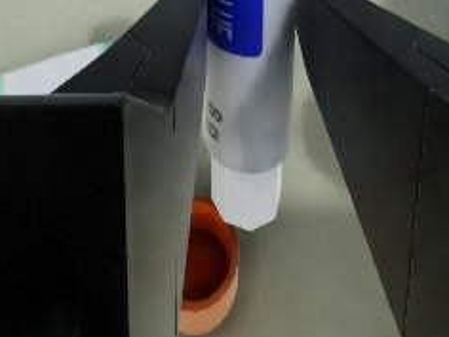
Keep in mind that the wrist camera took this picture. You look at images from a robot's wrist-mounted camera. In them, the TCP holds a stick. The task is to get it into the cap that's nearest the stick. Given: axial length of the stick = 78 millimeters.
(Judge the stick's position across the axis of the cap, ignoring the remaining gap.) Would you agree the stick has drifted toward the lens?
No
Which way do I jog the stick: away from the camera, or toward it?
toward
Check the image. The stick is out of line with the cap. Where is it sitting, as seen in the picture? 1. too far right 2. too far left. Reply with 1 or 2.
1
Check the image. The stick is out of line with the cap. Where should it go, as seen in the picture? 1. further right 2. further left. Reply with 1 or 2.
2
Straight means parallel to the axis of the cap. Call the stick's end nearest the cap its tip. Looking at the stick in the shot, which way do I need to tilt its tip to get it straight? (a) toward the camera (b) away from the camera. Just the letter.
b
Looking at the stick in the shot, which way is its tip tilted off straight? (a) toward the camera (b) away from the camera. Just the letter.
a
